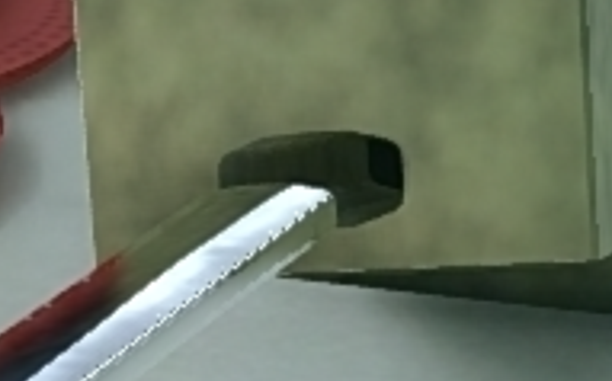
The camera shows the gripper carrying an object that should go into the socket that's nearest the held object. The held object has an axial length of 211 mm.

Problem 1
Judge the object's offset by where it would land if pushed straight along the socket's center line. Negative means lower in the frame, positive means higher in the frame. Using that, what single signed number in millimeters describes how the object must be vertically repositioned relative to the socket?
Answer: +1.1 mm

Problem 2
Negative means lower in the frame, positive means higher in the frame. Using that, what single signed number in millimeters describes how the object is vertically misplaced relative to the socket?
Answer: -1.1 mm

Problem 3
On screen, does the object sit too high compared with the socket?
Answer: No

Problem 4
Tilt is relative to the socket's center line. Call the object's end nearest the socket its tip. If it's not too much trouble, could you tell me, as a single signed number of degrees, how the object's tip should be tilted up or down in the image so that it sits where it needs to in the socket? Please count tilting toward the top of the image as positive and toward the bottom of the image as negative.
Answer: -10°

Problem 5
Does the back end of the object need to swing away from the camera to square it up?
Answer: No

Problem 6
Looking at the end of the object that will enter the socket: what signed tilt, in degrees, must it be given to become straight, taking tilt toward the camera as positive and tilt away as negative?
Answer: -7°

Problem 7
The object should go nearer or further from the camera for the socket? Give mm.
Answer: Nearer, 1.4 mm.
